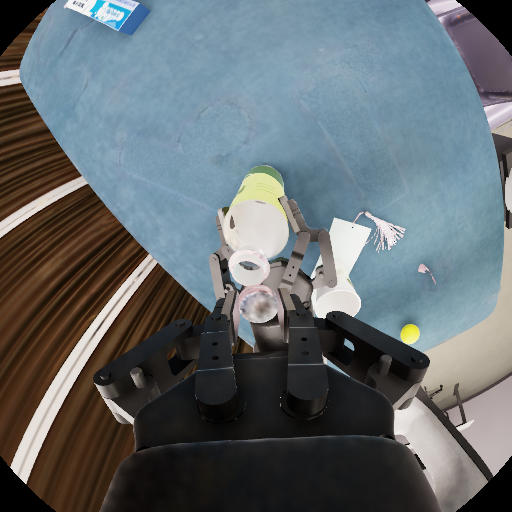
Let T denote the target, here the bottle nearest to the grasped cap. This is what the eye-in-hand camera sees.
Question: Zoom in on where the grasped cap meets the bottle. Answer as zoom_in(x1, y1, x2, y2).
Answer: zoom_in(200, 230, 310, 340)
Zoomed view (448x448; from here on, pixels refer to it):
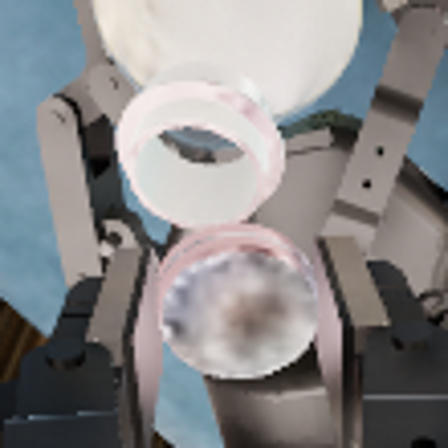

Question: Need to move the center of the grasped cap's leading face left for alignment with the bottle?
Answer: yes

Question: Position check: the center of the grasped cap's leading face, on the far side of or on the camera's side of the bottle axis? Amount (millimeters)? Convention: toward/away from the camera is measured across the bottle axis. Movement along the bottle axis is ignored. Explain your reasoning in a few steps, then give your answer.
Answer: Leading end at [235, 291], bottle at [195, 178]
Gap along the axis ≈ 10.7 mm
Pushed straight on, it lands at [244, 250]
Its miss has a component of 59.1 px away from the camera
Scale that way ≈ 4.13 px/mm
Offset = 59.1 / 4.13 = 14.3 mm
Final answer: 14.3 mm to the far side

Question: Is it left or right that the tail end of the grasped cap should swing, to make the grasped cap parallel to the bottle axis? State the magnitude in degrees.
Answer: 7° left

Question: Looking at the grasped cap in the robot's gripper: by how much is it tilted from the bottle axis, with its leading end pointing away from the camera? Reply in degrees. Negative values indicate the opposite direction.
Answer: 13
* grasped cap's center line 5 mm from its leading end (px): [236, 307]
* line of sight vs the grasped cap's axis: 34°
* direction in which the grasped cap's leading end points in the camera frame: [-0.01, -0.38, 0.93]
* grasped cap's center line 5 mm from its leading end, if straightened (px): [231, 311]
